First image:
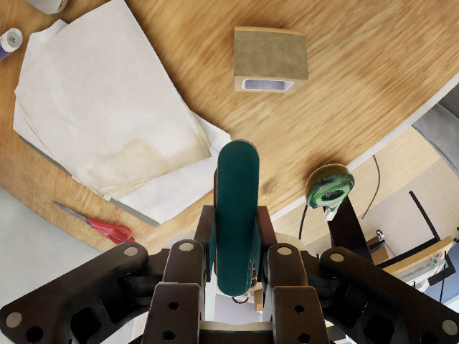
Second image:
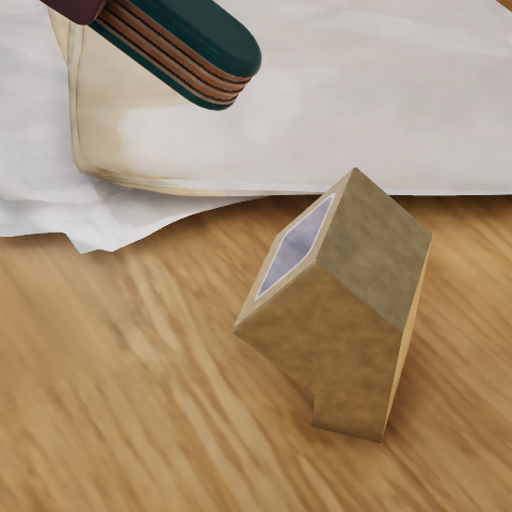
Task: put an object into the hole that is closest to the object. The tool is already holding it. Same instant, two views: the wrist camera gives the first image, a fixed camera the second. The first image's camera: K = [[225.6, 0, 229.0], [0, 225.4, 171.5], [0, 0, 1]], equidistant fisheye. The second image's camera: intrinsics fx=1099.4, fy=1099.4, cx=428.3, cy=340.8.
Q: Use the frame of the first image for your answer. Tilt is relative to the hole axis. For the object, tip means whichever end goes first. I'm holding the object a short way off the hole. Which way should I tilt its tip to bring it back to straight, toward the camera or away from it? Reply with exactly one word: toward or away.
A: away
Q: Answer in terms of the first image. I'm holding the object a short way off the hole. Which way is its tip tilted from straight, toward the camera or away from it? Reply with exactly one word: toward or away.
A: toward
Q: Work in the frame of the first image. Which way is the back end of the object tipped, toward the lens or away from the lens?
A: Away from the lens
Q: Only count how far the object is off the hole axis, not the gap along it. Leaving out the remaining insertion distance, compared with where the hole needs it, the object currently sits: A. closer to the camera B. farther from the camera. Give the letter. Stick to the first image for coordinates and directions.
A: A
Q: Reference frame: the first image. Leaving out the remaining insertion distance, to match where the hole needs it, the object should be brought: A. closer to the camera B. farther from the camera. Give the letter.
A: B
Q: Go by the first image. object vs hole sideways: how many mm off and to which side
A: 13.9 mm, left
